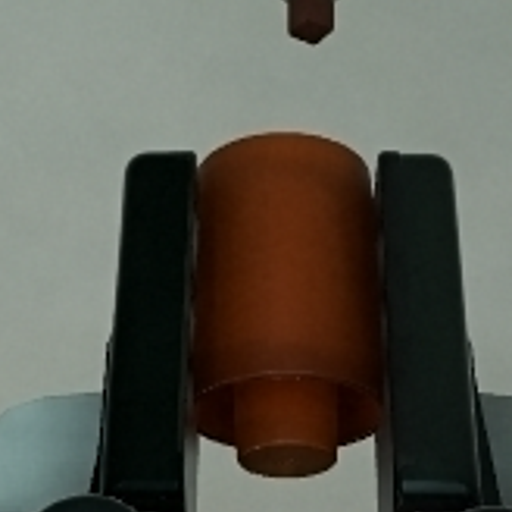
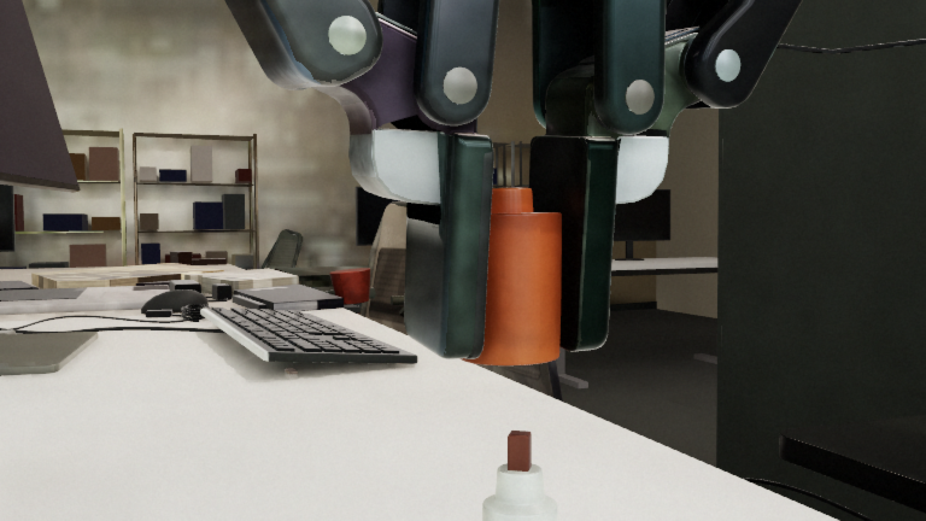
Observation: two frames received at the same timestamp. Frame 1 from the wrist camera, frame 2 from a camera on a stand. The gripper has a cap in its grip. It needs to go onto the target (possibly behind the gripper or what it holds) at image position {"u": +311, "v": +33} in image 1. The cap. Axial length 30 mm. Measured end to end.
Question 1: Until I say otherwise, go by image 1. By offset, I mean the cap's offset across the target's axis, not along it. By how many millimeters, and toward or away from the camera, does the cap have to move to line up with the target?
9.9 mm toward the camera.
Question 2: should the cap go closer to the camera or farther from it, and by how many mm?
closer to the camera, 9.9 mm
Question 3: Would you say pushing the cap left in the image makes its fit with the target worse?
Yes
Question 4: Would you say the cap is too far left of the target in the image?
Yes
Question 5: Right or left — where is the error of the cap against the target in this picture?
Left
